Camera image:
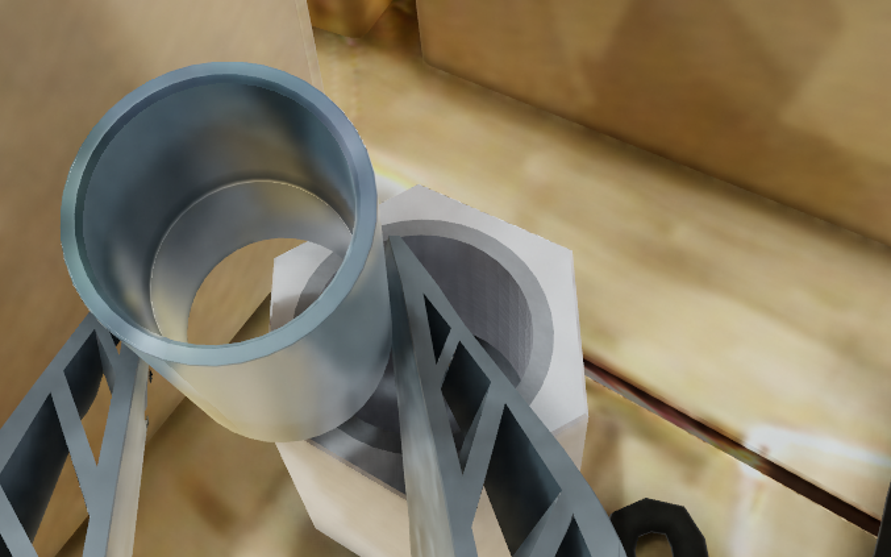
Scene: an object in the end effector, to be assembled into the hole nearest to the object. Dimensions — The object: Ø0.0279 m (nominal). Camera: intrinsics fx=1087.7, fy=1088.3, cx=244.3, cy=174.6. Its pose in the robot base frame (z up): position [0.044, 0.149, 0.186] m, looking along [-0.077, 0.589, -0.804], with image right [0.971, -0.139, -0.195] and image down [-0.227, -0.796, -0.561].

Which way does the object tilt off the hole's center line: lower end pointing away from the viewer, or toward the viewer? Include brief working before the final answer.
Lower end at (281, 330)
30 mm back along its center line: (246, 264)
If it were straight, that would be at (233, 202)
The difference has a component of 58.0 px toward the viewer
At about 8.1 px/mm, that's 58.0 / 8.1 = 7.2 mm
Its top leans asin(7.2 / 30) = 14° that way, so its lower end points away from the viewer
=> away
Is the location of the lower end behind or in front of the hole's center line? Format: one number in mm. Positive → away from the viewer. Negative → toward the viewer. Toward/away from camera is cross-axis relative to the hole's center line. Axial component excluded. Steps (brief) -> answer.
Lower end at (281, 330), hole at (419, 329)
Gap along the axis ≈ 11.6 mm
Pushed straight in, it lands at (295, 368)
Its miss has a component of 8.4 px toward the viewer
Scale that way ≈ 6.73 px/mm
Offset = 8.4 / 6.73 = 1.2 mm
=> -1.2
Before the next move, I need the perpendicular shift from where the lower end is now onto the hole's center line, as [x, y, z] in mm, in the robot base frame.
[17.5, 1.7, 0.0]
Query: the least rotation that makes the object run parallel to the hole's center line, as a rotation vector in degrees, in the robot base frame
[-14, 0, 0]
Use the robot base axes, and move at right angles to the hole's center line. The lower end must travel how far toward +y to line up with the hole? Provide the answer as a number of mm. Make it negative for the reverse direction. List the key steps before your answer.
Move to the right ≈ 17.5 mm, along [1.00, 0.03, 0.00]
Move away from the viewer ≈ 1.2 mm, along [-0.03, 1.00, 0.00]
y: 17.5 × 0.03 + 1.2 × 1.0 = 1.7 mm
=> 1.7
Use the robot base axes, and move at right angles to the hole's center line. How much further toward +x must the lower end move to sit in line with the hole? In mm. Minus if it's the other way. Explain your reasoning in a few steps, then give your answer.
Move to the right ≈ 17.5 mm, along [1.00, 0.03, 0.00]
Move away from the viewer ≈ 1.2 mm, along [-0.03, 1.00, 0.00]
x: 17.5 × 1.0 + 1.2 × -0.03 = 17.5 mm
=> 17.5
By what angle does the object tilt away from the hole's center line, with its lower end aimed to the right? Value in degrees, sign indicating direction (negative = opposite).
0
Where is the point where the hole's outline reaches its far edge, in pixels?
(392, 238)
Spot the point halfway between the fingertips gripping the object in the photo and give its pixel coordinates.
(274, 241)
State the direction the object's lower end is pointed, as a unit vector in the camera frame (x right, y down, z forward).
[0.15, 0.36, 0.92]
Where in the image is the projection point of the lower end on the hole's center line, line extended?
(413, 288)
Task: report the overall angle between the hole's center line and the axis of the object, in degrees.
14
